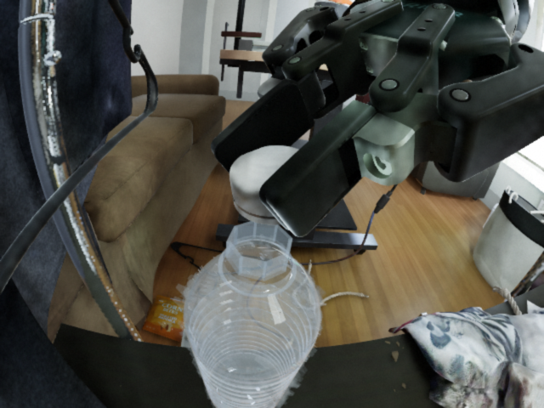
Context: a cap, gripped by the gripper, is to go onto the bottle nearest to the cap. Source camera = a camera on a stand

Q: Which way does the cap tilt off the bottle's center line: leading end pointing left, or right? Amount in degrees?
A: Right, 9°

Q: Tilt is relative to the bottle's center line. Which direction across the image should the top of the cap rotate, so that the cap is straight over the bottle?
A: Right

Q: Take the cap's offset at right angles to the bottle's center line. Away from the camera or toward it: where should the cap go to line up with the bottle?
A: Toward it

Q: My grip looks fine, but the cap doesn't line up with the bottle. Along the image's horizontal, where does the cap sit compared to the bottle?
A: To the right of it.

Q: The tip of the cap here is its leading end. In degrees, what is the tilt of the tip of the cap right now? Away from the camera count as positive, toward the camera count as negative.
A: +10°

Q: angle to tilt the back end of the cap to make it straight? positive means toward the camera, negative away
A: -10°

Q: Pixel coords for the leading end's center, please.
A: (275, 194)

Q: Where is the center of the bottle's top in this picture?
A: (260, 240)

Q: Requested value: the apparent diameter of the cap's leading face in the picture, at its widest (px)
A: 84 px

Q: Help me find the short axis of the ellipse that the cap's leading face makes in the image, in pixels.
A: 54 px

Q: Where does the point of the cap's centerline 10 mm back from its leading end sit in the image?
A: (273, 170)

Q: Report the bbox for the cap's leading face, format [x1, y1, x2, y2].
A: [233, 170, 316, 225]

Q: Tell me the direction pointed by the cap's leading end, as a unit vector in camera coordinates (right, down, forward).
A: [0.06, 0.74, 0.67]

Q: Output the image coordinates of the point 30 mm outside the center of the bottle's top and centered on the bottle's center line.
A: (269, 158)

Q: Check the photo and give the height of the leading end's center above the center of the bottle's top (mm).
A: 13.7 mm

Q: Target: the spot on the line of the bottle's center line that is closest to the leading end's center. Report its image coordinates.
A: (264, 207)

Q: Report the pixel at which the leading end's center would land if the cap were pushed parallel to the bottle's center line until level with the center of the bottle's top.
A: (270, 226)
